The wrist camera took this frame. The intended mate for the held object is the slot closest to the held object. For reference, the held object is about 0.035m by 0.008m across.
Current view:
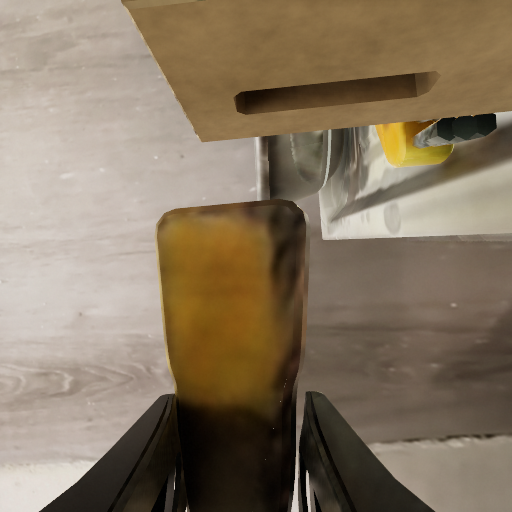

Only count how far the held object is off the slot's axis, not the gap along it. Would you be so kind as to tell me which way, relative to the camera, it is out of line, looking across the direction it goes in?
Away from the camera
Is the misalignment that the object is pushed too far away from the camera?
Yes
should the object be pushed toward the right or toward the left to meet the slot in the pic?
toward the right
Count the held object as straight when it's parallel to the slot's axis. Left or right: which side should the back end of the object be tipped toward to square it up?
Right
